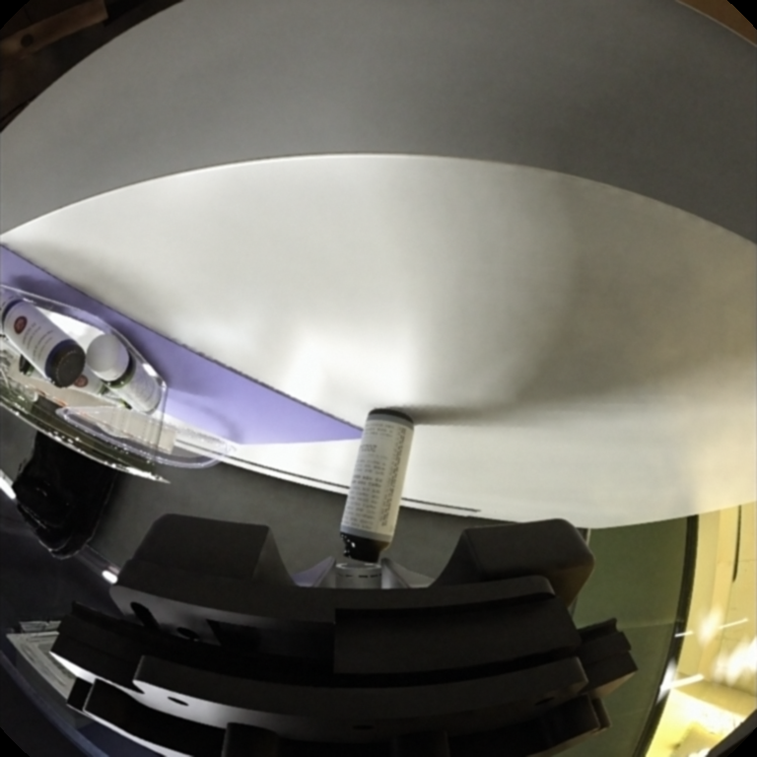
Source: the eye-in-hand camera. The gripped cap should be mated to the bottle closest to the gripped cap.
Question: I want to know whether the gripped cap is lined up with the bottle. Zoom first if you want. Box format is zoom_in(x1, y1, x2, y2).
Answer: zoom_in(310, 510, 410, 610)
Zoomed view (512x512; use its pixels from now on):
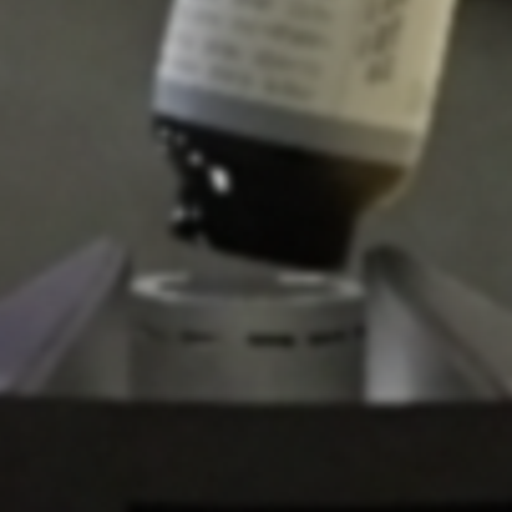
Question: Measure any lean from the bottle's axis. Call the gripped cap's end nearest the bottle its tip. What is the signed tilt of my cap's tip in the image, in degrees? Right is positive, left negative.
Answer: -12°
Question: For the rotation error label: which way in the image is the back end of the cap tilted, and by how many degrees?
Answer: Right, 12°
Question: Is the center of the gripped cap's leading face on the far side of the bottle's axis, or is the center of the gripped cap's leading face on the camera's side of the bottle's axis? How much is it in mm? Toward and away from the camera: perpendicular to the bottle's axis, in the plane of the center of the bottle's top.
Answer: Unclear from this view: somewhere between 6.0 mm to the camera's side and 13.0 mm to the far side. I'd look again from closer, or from another side.
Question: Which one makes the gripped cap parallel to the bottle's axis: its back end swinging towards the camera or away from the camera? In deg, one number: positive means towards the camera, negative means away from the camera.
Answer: 0
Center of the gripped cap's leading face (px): (248, 287)
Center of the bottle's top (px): (258, 251)
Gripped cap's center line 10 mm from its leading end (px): (247, 393)
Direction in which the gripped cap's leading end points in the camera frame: [0.01, -0.92, 0.39]
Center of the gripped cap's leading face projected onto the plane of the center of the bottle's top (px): (256, 250)
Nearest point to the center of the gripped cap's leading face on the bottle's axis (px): (249, 288)
